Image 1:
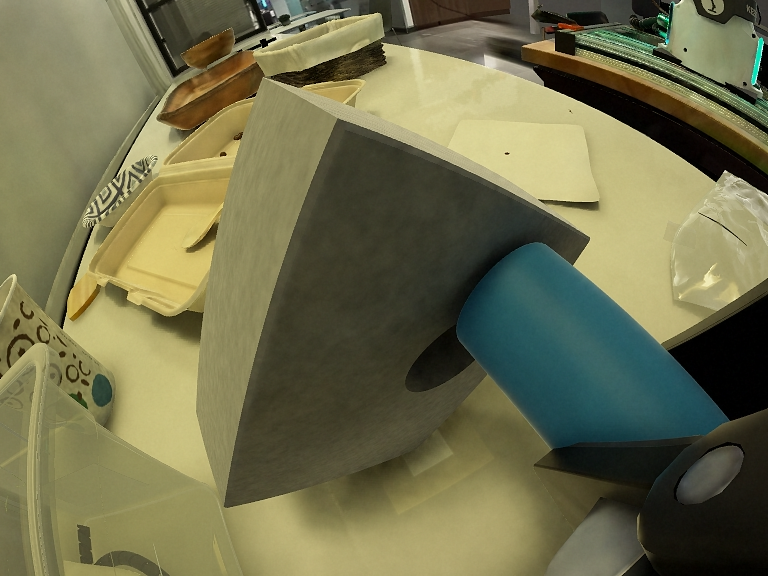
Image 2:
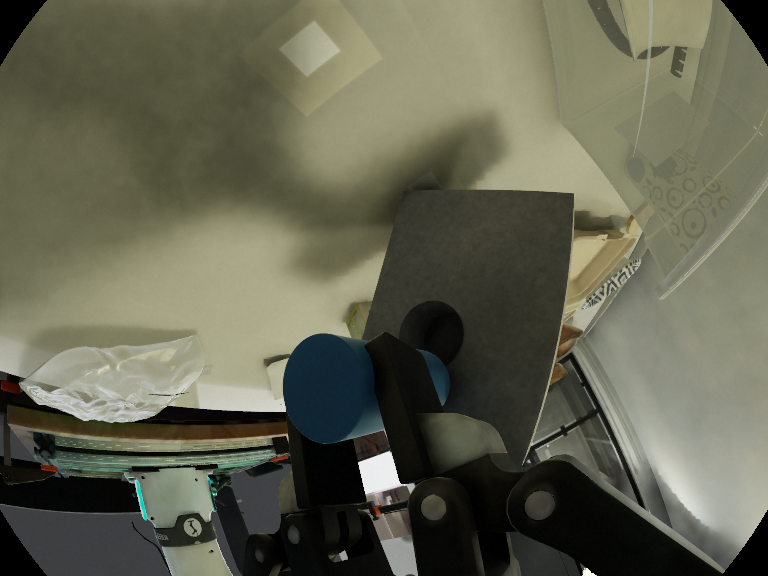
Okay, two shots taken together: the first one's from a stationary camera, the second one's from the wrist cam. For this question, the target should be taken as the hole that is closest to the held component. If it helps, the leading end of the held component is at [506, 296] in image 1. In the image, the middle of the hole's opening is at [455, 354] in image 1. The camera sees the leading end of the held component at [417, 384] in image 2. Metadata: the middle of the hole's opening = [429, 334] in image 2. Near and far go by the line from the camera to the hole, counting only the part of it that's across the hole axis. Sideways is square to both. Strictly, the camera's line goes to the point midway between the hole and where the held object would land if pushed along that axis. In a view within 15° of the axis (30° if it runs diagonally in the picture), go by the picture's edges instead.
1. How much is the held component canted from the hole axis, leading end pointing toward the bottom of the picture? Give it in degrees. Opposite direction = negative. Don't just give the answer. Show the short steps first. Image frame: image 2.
Leading end at [417, 384]
50 mm back along its center line: [340, 388]
If it were straight, that would be at [338, 383]
The difference has a component of 4.4 px toward the bottom of the picture
At about 3.52 px/mm, that's 4.4 / 3.52 = 1.2 mm
Its back end leans asin(1.2 / 50) = 1° that way, so its leading end points toward the top of the picture
Final answer: -1
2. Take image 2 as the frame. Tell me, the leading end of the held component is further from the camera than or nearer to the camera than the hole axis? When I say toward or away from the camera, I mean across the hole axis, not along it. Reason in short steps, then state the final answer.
Image 2: leading end at [417, 384], hole at [429, 334]
Image 1: leading end at [506, 296], hole at [455, 354]
Let g be the gap along the axis, d the offset away from image 2's camera, and s the offset downward in image 2
s ≈ 21.3 mm
In image 2 it looks -1.9 mm out along the axis: 0.42 g + 0.89 d - 0.17 s = -1.9
In image 1 it looks -2.5 mm out along the axis: 0.94 g + 0.27 d - 0.22 s = -2.5
Solving: g = 2.0 mm, d = 1.0 mm
Final answer: further
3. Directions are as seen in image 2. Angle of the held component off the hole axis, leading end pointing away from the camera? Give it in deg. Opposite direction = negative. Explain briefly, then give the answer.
If it were straight, the held component would be seen about 26° from end-on
It's seen about 25° from end-on
Its back end leans 26 - 25 = 1° nearer to the camera, so its leading end points further from the camera
Final answer: 1
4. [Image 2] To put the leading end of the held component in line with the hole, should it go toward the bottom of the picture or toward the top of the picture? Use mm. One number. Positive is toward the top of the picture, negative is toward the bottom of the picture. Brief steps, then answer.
Leading end at [417, 384], hole at [429, 334]
Gap along the axis ≈ 2.2 mm
Pushed straight in, it lands at [419, 384]
Its miss has a component of 50.2 px toward the bottom of the picture
Scale that way ≈ 2.36 px/mm
Offset = 50.2 / 2.36 = 21.3 mm
Final answer: 21.3
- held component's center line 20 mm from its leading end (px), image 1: [569, 358]
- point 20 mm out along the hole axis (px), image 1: [504, 414]
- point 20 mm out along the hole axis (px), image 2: [407, 327]
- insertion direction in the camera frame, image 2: [0.53, 0.27, 0.80]
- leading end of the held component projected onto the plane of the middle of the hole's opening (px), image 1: [499, 289]
